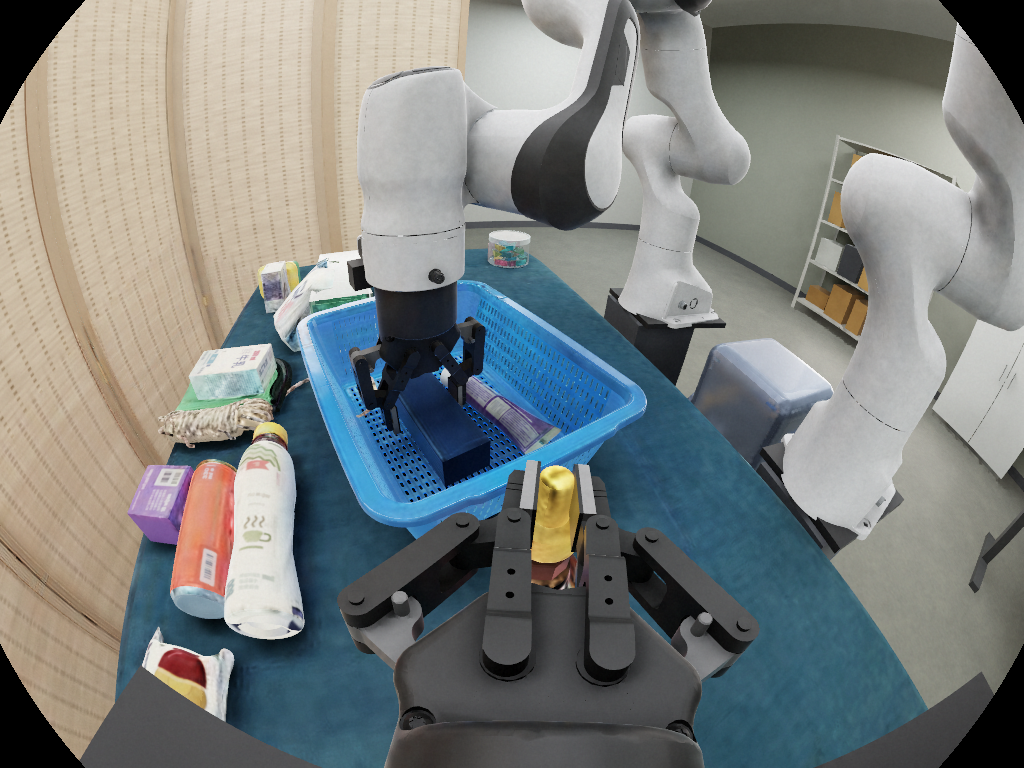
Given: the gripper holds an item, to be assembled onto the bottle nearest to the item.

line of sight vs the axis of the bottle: 32 deg
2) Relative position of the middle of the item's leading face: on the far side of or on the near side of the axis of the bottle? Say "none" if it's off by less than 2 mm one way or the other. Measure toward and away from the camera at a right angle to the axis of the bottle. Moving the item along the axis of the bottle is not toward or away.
far side
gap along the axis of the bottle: 2.3 mm
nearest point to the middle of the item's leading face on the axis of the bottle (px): (544, 542)
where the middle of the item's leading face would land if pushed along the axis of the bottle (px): (545, 538)
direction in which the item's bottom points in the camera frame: [-0.06, 0.84, 0.54]
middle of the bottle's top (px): (544, 544)
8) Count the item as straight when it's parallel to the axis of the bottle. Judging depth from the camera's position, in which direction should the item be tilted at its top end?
Toward the camera's position
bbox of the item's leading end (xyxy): [512, 510, 579, 564]
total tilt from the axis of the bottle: 4 deg
